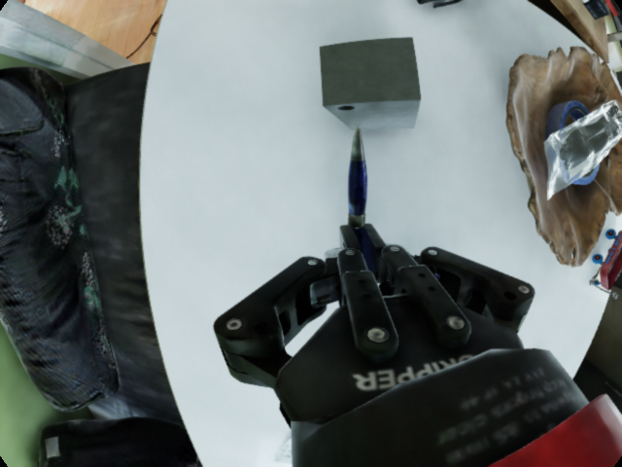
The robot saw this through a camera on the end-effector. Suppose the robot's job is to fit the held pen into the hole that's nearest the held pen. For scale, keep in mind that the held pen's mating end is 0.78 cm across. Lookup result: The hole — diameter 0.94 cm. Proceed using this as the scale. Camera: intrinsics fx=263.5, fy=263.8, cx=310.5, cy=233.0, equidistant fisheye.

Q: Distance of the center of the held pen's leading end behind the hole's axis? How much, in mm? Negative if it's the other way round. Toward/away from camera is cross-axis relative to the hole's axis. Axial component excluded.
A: 1.8
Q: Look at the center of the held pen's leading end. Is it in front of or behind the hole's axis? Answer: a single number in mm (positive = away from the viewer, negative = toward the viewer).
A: 1.8
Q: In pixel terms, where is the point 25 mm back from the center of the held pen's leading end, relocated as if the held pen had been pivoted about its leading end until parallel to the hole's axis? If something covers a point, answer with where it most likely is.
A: (359, 171)
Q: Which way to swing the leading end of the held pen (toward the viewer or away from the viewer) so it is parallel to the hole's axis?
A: Away
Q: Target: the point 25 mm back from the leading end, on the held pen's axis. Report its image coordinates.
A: (357, 170)
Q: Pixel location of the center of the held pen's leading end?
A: (357, 126)
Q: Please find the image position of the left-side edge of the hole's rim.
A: (337, 108)
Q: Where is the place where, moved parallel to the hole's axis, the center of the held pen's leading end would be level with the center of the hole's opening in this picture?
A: (356, 108)
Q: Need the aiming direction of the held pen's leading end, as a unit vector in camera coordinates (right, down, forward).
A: [-0.05, -0.90, -0.43]
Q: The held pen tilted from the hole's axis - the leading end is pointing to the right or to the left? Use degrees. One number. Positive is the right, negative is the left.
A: 2.0
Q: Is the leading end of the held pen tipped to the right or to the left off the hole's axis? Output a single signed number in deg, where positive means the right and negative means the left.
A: 2.0
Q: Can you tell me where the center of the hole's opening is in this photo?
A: (346, 108)
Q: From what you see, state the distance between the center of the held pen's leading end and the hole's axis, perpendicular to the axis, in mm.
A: 5.8
